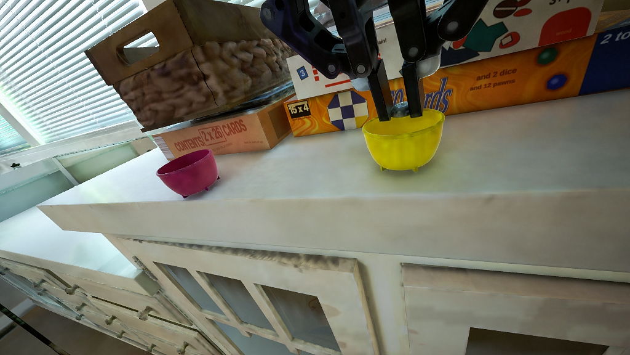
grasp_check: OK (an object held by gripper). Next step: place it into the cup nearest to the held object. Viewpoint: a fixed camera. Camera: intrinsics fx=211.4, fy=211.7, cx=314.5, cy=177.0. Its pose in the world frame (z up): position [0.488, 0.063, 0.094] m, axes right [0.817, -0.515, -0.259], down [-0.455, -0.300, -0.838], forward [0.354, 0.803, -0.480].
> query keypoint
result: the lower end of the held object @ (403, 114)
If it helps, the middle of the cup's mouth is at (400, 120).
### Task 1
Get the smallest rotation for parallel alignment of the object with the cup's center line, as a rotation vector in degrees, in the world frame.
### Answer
[0, 7, 0]
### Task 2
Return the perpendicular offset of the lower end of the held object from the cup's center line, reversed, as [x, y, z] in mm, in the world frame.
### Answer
[-1.1, 2.2, 0.0]
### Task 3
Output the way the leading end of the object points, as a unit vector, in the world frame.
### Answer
[0.13, 0.00, -0.99]
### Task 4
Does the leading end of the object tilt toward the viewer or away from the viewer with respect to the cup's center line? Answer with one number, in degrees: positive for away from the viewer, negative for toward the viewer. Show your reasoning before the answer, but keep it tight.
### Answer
If it were straight, the object would be seen about 73° from end-on
It's seen about 67° from end-on
Its upper end leans 73 - 67 = 6° toward the viewer, so its leading end points away from the viewer
So: 6
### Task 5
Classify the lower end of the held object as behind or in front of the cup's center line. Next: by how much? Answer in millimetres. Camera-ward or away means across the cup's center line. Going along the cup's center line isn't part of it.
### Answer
Can't tell exactly from this view: probably between 9.0 mm in front and 1.0 mm behind. A closer look or another angle would help.
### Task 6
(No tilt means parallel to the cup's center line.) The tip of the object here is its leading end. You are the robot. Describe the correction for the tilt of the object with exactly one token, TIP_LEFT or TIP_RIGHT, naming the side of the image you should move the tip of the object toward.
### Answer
TIP_LEFT
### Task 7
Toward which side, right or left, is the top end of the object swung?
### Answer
left
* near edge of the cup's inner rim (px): (401, 134)
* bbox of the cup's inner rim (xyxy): [365, 108, 440, 135]
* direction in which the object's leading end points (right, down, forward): [0.36, 0.77, 0.52]
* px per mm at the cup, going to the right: 1.4
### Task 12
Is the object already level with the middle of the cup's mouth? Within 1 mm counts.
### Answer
no
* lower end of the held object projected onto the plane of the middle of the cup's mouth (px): (403, 120)
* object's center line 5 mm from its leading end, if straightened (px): (402, 107)
